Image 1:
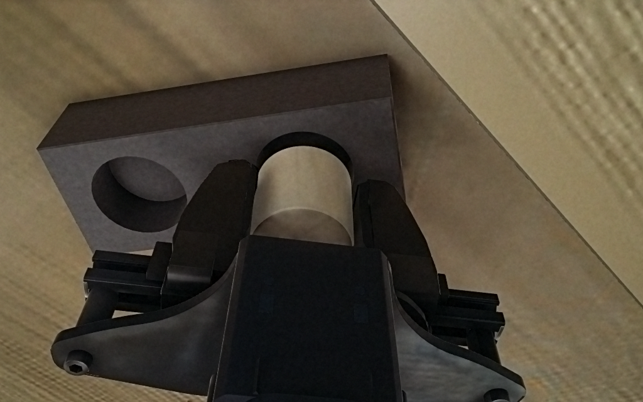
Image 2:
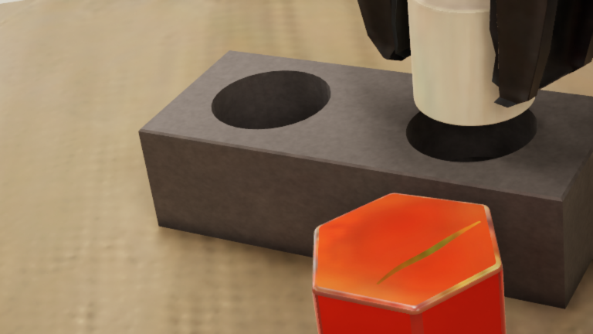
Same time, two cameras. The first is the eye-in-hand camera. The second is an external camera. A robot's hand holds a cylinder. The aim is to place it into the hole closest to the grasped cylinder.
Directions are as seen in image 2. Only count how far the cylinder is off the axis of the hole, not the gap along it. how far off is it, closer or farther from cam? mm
farther, 1.2 mm
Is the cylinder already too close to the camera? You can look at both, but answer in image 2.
No
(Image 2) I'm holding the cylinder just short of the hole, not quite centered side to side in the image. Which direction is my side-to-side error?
Rightward.
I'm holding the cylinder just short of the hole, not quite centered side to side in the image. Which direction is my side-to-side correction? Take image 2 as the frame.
Leftward.
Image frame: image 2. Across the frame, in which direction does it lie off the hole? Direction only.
right
